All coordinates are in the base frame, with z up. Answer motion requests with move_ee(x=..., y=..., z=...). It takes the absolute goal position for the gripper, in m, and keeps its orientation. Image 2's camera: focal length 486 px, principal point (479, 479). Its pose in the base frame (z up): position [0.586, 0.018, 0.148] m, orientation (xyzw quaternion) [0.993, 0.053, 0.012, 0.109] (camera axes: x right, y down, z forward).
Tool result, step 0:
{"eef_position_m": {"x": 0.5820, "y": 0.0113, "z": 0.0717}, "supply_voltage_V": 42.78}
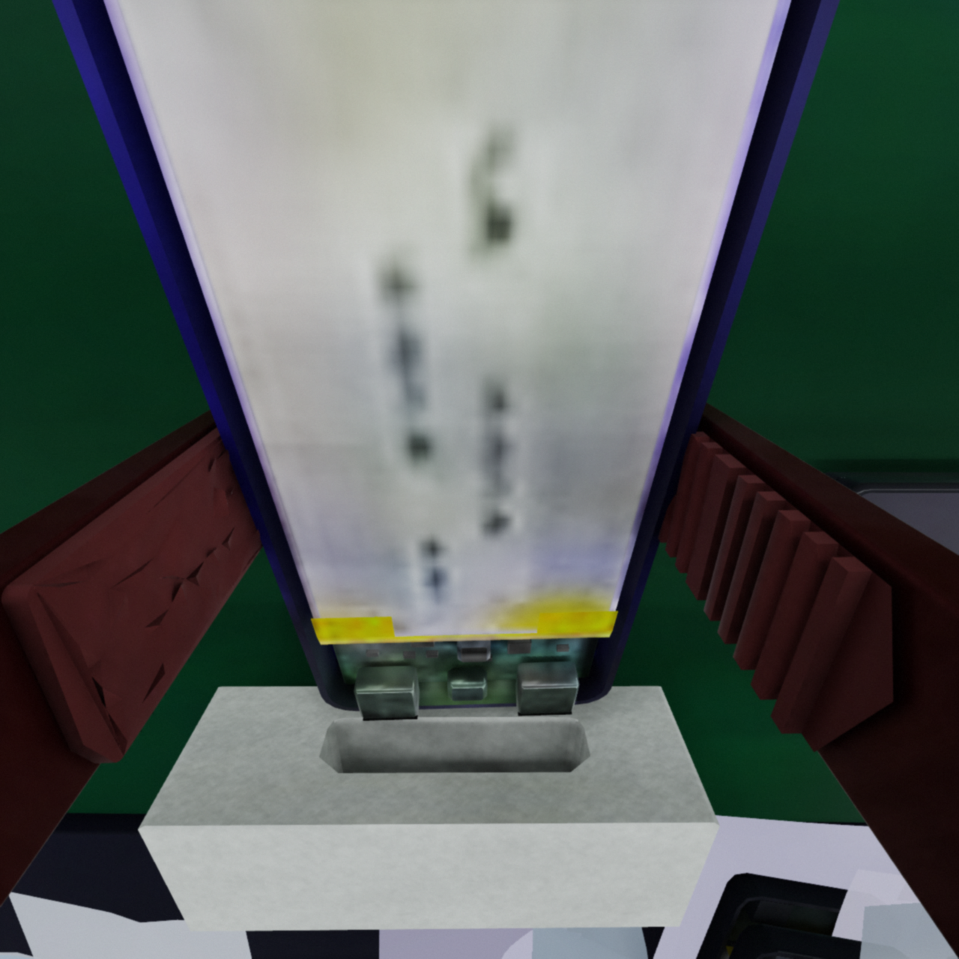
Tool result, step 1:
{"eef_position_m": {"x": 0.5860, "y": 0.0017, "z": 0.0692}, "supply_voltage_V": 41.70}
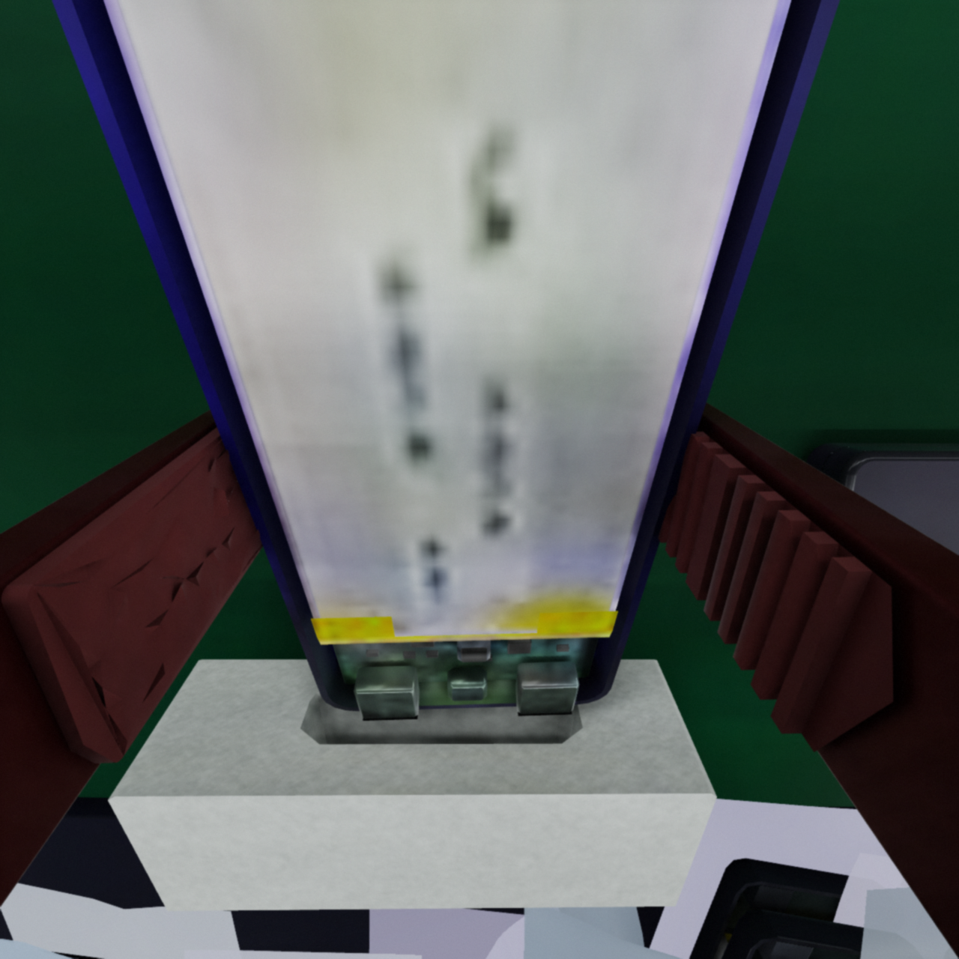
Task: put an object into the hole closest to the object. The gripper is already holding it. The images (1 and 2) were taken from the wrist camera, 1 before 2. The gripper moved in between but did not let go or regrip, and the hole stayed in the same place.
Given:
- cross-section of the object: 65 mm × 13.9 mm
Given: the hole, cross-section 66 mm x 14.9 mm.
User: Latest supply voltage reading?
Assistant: 41.70 V
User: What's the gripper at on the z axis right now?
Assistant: 0.0692
